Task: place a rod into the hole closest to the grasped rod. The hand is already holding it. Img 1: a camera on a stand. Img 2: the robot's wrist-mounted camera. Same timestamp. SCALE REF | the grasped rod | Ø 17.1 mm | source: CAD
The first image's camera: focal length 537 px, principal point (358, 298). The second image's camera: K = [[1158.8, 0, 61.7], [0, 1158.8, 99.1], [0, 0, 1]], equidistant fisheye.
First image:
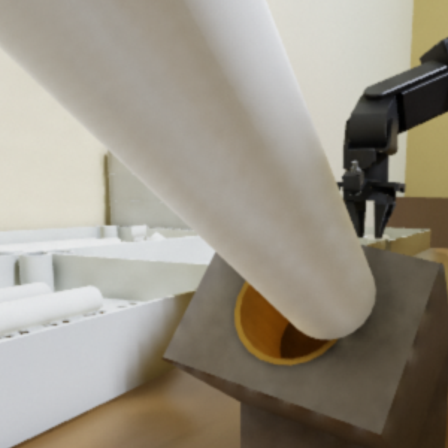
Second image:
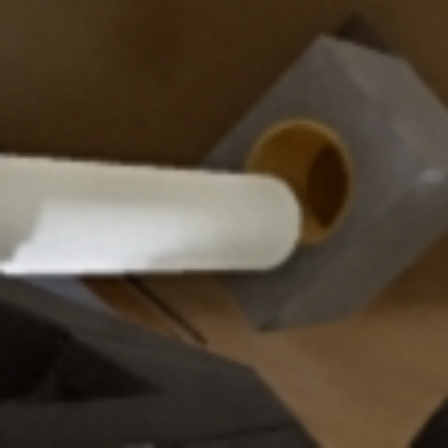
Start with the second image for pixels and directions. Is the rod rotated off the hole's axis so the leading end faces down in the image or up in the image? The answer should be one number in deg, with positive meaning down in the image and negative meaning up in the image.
0
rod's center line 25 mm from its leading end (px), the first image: (292, 238)
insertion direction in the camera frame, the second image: [0.65, 0.09, 0.76]
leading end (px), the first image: (329, 294)
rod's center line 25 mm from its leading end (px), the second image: (175, 219)
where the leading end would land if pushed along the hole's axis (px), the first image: (335, 304)
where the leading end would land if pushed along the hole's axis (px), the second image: (276, 222)
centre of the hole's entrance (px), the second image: (297, 182)
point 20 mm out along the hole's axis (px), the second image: (242, 178)

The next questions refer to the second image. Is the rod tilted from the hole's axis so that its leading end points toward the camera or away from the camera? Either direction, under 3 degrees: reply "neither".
toward

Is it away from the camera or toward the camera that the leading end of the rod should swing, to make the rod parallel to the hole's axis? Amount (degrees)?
away, 6 degrees

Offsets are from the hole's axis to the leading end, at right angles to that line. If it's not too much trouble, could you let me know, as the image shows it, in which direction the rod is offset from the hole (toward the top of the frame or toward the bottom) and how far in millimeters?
Toward the bottom of the frame, 8 mm

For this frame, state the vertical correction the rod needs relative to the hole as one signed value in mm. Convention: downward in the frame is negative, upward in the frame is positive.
+8 mm
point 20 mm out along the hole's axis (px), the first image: (253, 258)
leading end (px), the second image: (263, 222)

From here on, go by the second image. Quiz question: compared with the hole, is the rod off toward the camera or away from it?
Away from it

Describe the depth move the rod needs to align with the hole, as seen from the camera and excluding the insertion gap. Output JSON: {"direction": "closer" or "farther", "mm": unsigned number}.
{"direction": "closer", "mm": 4}
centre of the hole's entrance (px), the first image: (292, 305)
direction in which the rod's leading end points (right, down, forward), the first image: [0.16, 0.30, 0.94]

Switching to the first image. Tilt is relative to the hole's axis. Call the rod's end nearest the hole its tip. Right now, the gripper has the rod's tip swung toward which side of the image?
Left

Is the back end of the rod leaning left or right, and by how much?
Right, 3°
